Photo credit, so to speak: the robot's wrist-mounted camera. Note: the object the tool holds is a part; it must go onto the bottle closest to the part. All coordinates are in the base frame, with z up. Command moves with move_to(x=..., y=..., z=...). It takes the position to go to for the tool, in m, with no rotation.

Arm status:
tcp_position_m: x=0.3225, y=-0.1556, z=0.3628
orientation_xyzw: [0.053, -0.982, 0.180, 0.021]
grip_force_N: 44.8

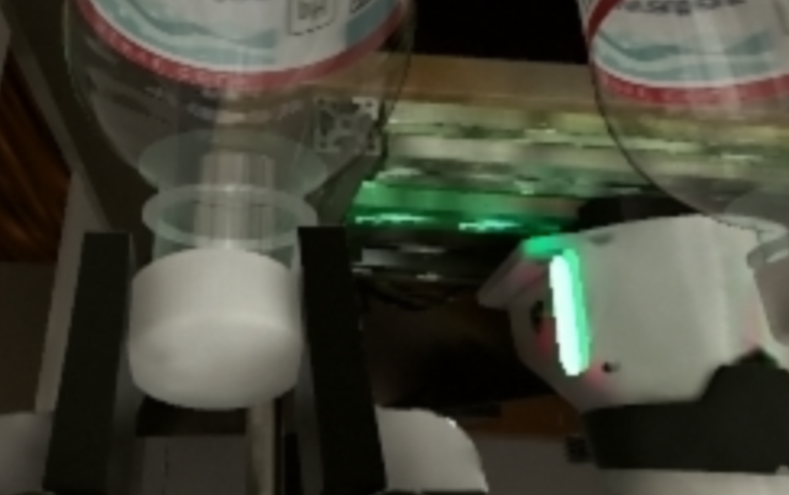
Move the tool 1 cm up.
move_to(x=0.3225, y=-0.1556, z=0.3728)
